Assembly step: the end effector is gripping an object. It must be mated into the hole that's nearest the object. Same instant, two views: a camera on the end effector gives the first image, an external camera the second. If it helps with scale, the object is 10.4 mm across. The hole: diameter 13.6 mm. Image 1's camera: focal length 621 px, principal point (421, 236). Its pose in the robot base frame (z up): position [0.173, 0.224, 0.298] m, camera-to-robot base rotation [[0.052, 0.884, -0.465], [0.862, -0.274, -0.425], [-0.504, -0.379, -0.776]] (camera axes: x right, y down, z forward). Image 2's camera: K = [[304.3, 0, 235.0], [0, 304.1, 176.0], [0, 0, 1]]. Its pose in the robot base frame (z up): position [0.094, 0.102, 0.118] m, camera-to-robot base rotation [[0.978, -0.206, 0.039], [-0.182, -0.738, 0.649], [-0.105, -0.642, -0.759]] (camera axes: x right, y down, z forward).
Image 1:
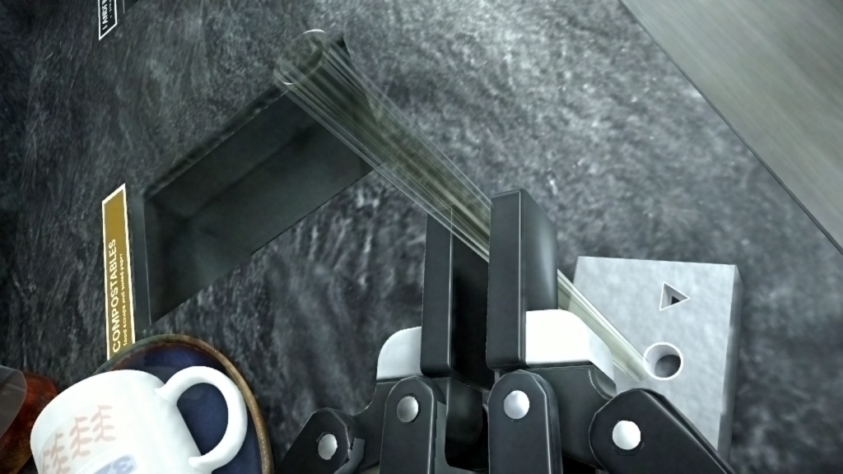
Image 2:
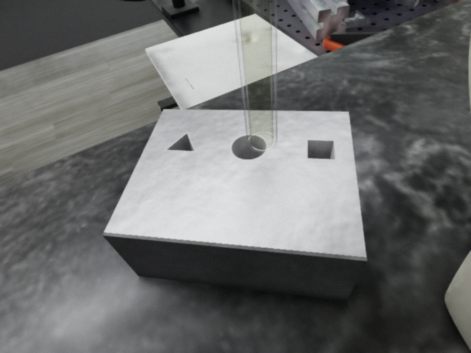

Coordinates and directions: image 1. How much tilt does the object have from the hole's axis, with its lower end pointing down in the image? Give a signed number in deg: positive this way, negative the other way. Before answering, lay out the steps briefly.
Lower end at (637, 368)
50 mm back along its center line: (602, 336)
If it were straight, that would be at (602, 336)
The difference has a component of 0.2 px up in the image
At about 2.93 px/mm, that's 0.2 / 2.93 = 0.1 mm
Its top leans asin(0.1 / 50) = 0° that way
=> 0
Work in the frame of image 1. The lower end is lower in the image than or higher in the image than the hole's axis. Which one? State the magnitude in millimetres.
lower, 4.1 mm
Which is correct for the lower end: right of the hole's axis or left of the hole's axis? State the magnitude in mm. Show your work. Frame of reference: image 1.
Lower end at (637, 368), hole at (662, 360)
Gap along the axis ≈ 9.7 mm
Pushed straight in, it lands at (642, 373)
Its miss has a component of 21.8 px left
Scale that way ≈ 2.56 px/mm
Offset = 21.8 / 2.56 = 8.5 mm
=> left, 8.5 mm
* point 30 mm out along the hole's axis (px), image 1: (646, 342)
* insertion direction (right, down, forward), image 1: [0.50, 0.38, 0.78]
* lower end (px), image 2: (262, 141)
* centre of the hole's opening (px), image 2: (248, 146)
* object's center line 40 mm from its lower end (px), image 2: (255, 25)
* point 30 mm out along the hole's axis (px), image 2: (242, 79)
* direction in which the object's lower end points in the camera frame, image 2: [0.11, 0.64, 0.76]
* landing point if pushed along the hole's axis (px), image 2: (263, 160)
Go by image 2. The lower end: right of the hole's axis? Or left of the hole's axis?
right
